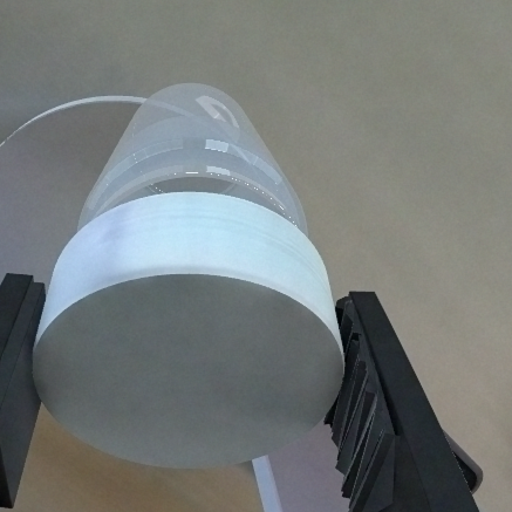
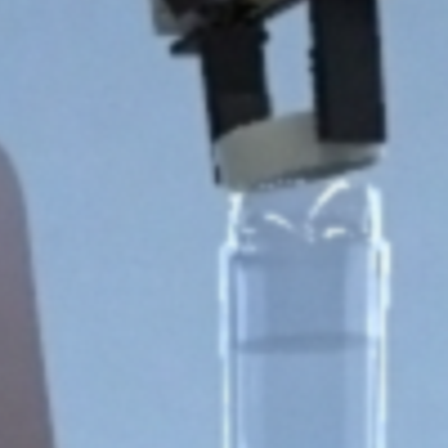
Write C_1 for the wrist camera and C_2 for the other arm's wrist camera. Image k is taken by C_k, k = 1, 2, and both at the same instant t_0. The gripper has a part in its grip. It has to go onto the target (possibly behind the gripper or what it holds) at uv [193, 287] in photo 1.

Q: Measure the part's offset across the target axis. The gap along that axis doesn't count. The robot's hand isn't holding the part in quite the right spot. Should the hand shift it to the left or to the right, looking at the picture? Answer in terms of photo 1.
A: It should shift it to the right.
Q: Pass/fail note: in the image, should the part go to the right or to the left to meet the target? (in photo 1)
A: To the right
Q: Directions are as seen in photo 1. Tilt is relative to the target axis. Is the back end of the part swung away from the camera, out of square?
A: Yes
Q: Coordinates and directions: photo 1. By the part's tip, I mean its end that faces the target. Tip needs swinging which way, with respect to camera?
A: Away from the camera.
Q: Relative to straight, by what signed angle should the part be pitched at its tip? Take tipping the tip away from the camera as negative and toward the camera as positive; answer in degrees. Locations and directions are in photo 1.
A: -15°
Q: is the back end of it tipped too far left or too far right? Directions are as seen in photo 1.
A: left
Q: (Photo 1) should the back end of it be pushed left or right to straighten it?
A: right
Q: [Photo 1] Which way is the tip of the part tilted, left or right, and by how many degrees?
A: Right, 2 degrees
